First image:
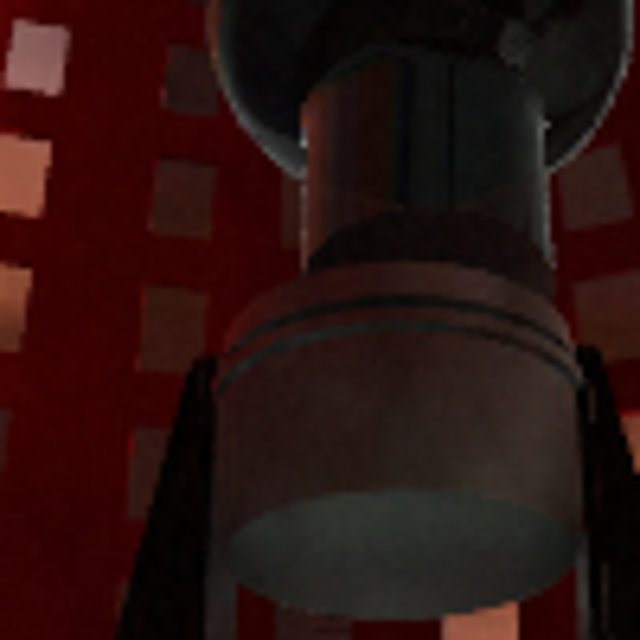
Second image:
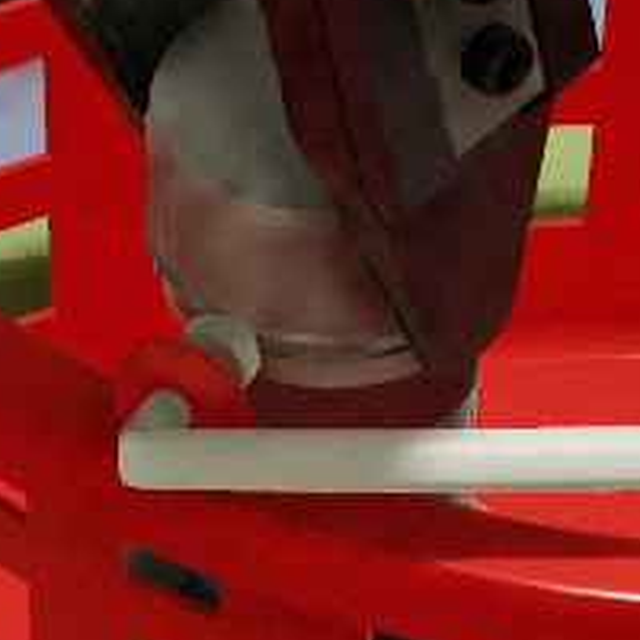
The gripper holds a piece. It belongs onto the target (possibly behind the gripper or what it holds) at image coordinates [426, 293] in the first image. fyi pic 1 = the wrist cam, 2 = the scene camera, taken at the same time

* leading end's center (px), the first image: [397, 348]
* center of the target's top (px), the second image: [341, 356]
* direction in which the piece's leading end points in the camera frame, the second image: [0.06, 0.72, 0.69]
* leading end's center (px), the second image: [341, 264]

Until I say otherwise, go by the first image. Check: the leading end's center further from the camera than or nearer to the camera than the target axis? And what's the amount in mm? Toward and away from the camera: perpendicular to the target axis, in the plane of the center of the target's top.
nearer, 1.5 mm

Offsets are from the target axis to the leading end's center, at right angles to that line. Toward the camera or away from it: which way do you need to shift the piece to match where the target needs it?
Away
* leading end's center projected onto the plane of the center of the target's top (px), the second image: [336, 333]
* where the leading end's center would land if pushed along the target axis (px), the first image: [397, 282]
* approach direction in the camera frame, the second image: [-0.04, 0.79, 0.62]
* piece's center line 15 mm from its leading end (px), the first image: [400, 517]
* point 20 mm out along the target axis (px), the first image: [429, 492]
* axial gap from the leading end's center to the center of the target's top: 7.0 mm

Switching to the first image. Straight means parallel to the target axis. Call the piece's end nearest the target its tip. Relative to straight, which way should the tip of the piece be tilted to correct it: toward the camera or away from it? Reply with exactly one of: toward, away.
away
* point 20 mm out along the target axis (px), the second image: [354, 156]

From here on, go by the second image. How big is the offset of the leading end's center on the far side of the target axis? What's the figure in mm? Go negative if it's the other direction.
2.9

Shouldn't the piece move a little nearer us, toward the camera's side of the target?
Yes

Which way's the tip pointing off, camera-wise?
Away from the camera.

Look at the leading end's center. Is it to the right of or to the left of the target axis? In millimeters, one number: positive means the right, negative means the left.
-0.5
